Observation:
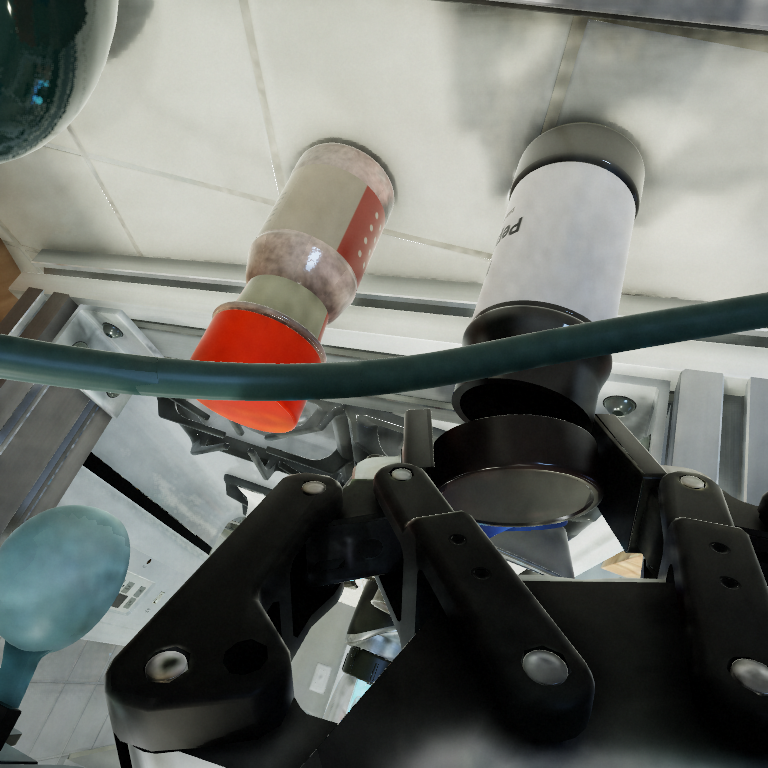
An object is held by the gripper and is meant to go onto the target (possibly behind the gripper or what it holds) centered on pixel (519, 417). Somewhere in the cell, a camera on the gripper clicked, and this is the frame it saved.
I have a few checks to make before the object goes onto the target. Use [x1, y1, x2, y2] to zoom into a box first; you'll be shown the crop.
[350, 320, 640, 610]
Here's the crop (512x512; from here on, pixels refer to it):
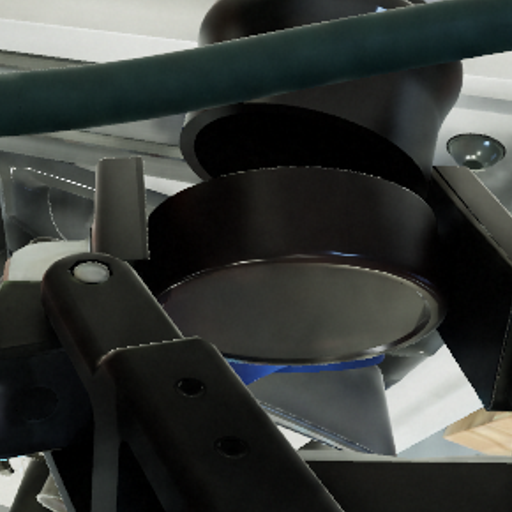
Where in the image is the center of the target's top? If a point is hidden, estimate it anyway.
(298, 171)
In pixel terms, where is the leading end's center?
(285, 235)
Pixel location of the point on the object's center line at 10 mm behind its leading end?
(289, 295)
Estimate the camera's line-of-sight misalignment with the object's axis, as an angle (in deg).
65
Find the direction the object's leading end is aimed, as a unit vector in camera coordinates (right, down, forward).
[0.06, -0.85, 0.53]
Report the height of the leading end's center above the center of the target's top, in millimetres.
11.6
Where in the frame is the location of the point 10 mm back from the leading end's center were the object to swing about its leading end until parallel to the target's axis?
(271, 293)
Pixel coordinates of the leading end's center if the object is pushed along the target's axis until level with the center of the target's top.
(300, 171)
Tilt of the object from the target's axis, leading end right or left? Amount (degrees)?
15° left
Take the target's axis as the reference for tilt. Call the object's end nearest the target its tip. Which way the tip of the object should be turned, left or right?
It should be turned to the right.
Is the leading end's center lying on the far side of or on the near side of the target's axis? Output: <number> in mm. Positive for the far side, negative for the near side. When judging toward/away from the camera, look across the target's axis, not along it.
-0.4
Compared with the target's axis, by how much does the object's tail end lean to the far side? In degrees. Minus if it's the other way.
-3
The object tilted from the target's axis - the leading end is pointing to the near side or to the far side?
Far side
